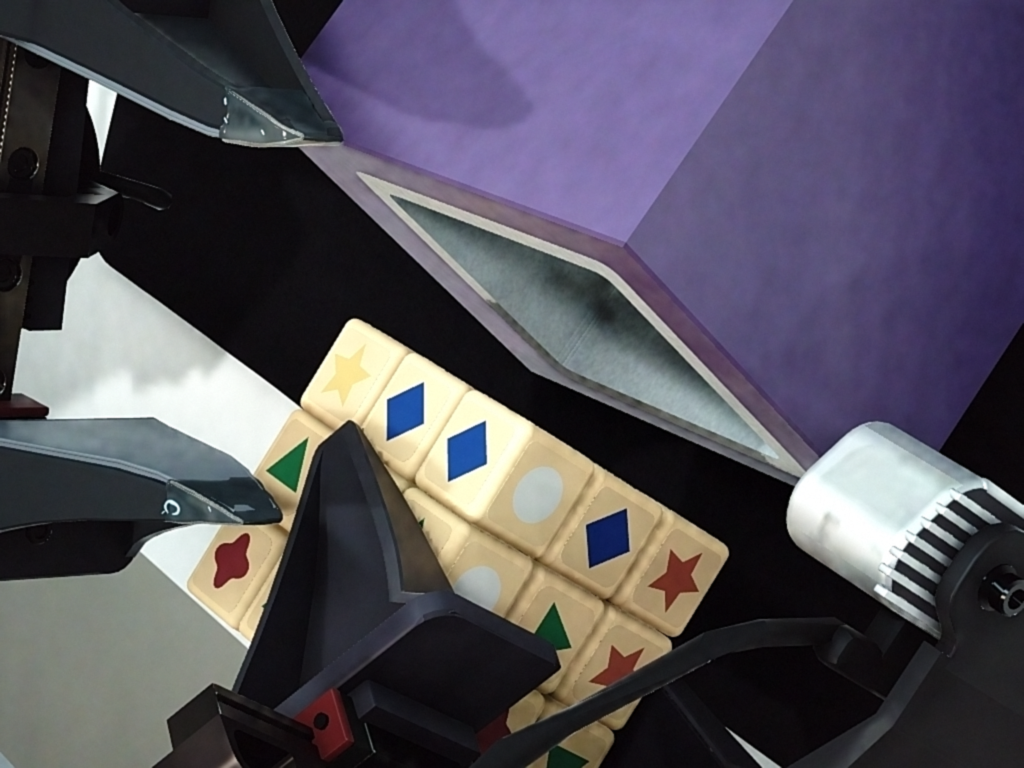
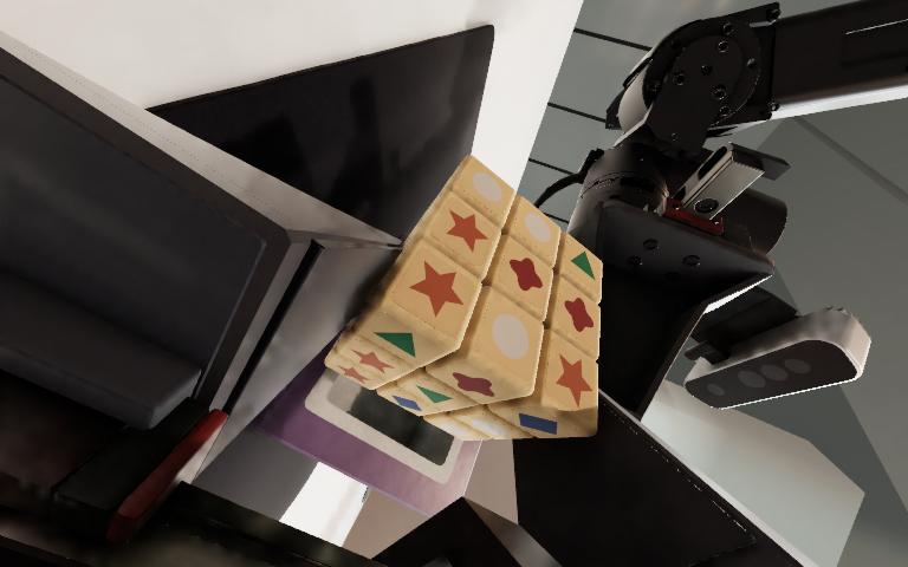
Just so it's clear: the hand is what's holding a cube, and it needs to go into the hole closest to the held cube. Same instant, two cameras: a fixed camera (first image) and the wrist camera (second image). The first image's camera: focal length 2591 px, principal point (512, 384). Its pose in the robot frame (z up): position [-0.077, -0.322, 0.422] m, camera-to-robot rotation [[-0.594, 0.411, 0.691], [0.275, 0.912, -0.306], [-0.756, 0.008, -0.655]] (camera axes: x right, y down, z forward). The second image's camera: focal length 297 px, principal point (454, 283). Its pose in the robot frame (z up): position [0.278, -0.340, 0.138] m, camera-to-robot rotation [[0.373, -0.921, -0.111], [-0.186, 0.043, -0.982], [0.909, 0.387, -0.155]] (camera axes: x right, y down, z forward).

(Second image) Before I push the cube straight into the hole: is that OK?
Not yet. Tilt the cube's tail end 9° down in the image and 4° away from the camera, pivoting on its leading end. Move the cube 12.7 mm down in the image and 4.8 mm away from the camera. Then slide it straight in.
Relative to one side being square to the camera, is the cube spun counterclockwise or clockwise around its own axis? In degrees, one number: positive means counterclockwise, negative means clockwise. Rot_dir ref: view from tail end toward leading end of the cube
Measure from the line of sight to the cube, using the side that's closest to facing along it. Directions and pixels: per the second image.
29
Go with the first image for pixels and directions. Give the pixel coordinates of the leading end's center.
(542, 428)
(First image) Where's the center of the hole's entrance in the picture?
(583, 326)
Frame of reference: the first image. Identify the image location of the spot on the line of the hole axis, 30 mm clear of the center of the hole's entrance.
(485, 467)
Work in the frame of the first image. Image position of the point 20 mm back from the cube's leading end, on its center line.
(483, 525)
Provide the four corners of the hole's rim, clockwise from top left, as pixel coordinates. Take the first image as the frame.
(383, 190), (605, 275), (784, 462), (564, 368)
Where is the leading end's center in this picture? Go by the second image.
(427, 336)
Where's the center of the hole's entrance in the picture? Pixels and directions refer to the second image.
(422, 368)
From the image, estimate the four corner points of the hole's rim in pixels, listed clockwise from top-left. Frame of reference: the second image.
(403, 278), (488, 348), (442, 469), (322, 398)
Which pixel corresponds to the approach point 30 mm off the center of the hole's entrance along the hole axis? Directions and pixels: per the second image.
(462, 365)
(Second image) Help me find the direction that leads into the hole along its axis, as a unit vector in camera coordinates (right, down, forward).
[-0.58, 0.27, 0.77]
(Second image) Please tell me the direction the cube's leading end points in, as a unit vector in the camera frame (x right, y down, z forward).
[-0.50, 0.41, 0.76]
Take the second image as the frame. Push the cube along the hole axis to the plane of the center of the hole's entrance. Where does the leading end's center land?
(408, 341)
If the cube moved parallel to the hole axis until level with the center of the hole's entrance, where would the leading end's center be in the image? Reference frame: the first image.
(595, 352)
